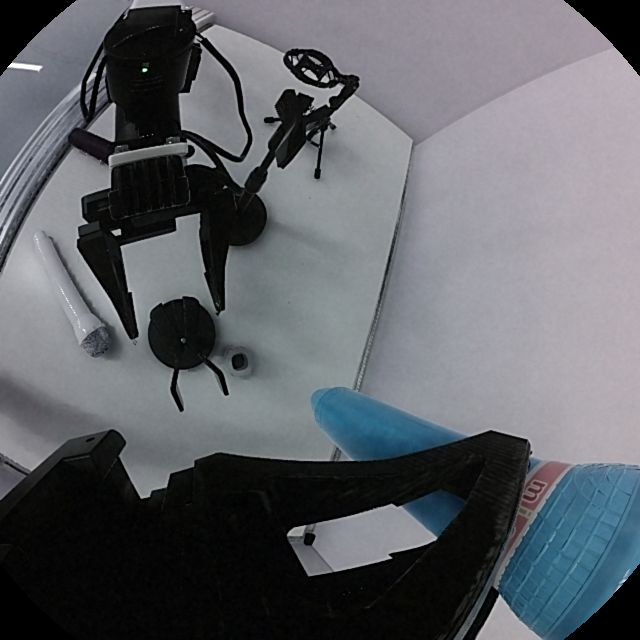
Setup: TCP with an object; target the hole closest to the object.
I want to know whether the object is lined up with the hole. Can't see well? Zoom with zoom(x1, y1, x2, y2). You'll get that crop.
zoom(200, 230, 440, 470)
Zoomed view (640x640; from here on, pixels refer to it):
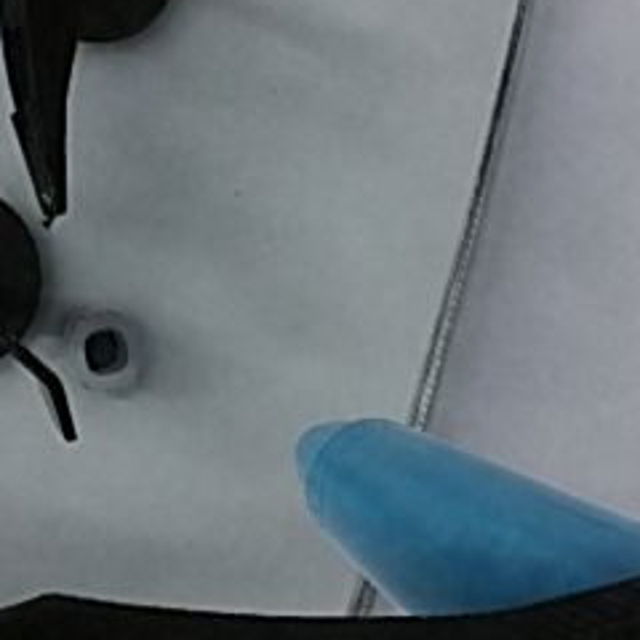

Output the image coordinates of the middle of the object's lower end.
(321, 449)

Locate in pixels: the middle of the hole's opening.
(106, 352)

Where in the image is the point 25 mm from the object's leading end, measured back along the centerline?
(352, 471)

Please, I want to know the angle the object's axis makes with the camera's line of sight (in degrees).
23

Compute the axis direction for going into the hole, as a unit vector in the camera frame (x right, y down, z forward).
[-0.48, 0.05, 0.88]

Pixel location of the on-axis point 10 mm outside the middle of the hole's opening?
(109, 353)

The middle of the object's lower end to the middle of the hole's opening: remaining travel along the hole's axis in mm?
Can't tell exactly from nearly end-on: roughly 218 to 262 mm. A side view would settle it.

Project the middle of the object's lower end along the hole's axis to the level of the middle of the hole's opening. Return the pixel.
(123, 364)

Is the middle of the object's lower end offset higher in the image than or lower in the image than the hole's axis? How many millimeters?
7 mm lower

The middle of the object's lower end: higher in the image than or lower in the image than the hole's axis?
lower

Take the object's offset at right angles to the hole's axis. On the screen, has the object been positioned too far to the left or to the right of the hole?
It has been positioned too far to the right.

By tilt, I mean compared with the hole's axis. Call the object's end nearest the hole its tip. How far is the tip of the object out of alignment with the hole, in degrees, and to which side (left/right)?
10 degrees, right

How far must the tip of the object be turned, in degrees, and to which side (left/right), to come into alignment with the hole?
10 degrees, left
